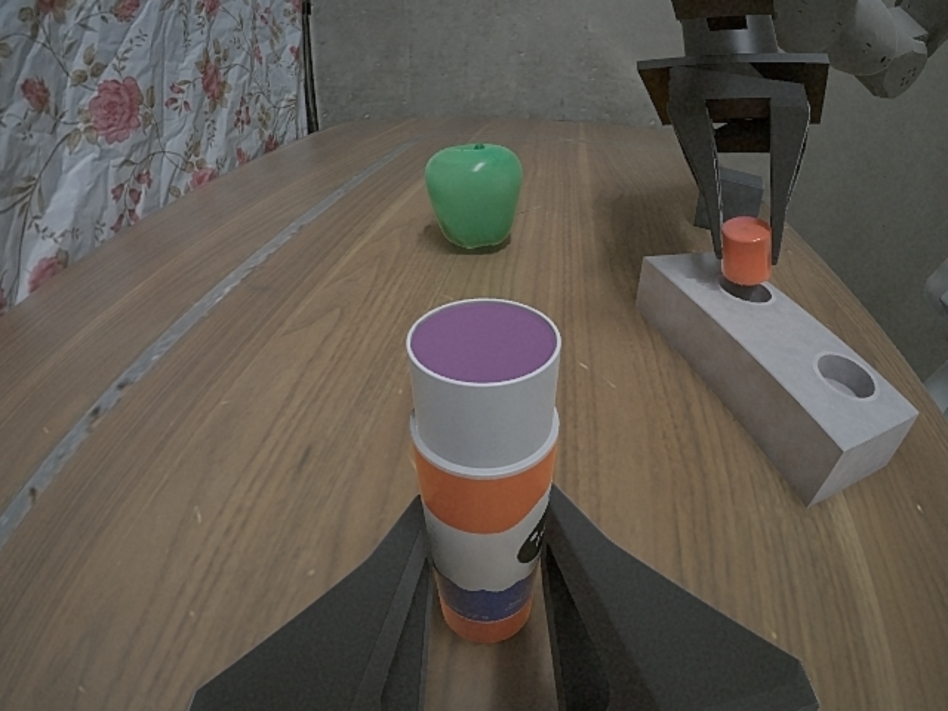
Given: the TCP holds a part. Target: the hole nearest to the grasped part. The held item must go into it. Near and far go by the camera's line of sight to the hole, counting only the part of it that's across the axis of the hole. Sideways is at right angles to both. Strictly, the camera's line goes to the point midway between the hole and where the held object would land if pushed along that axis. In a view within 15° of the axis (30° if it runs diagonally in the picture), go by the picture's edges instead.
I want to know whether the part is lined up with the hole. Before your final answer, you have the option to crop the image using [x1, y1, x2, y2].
[660, 180, 810, 330]
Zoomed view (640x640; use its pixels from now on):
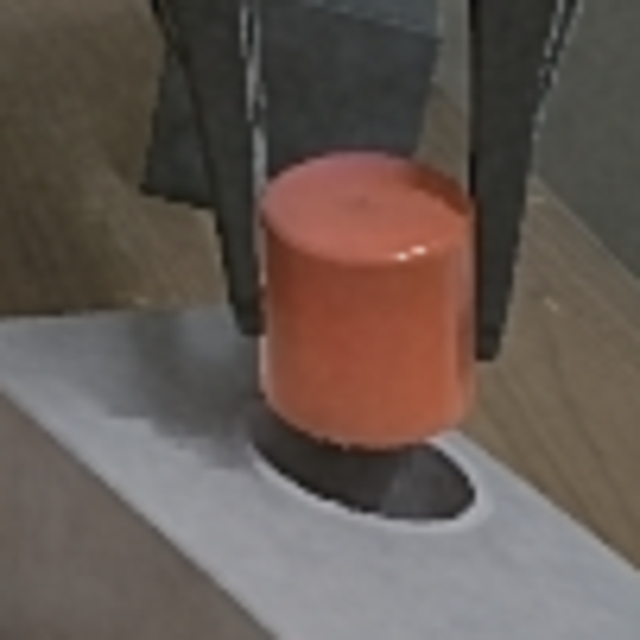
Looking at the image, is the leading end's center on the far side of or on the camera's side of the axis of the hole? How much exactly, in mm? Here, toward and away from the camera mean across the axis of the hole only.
0.0 mm
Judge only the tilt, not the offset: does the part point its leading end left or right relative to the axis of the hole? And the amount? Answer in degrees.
12° right
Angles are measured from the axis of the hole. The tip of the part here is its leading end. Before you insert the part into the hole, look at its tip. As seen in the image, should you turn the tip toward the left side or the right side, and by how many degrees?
The left side, 12 degrees
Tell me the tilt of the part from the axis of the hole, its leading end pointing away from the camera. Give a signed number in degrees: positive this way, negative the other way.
13
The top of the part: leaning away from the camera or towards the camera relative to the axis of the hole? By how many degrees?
13° towards
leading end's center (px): [368, 384]
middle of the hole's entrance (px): [362, 460]
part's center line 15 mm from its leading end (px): [368, 278]
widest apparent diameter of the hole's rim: 235 px
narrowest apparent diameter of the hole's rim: 95 px
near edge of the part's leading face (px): [356, 446]
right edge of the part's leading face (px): [474, 398]
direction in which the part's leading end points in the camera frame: [0.31, 0.74, 0.60]
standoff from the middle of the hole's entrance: 10.0 mm
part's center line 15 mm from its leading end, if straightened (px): [396, 272]
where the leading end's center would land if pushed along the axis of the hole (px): [349, 456]
